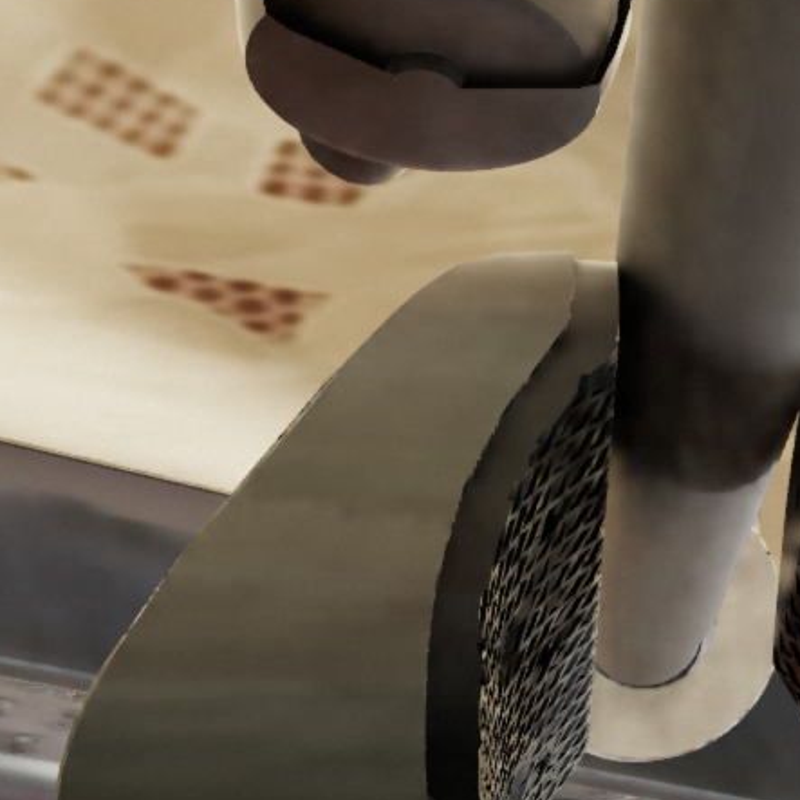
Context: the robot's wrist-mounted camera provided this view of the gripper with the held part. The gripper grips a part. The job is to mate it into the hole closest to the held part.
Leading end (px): (643, 625)
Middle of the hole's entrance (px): (644, 614)
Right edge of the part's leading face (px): (702, 626)
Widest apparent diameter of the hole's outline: 148 px
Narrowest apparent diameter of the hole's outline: 143 px
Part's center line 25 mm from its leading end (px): (655, 576)
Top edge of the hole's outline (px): (646, 541)
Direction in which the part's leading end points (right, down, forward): [-0.11, 0.40, 0.91]
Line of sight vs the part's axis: 11°
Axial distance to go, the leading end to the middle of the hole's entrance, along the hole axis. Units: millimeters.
Unclear from nearly end-on: about 13 to 39 mm. A side view would help.
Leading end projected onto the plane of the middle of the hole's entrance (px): (638, 636)
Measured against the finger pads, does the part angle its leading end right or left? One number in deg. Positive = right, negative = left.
-1
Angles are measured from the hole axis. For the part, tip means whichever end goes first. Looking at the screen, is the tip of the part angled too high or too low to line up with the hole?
Too low
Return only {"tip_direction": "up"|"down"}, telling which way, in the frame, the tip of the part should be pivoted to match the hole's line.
{"tip_direction": "up"}
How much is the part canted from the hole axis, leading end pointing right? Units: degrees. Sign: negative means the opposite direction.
-1
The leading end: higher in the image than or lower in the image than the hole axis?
Lower
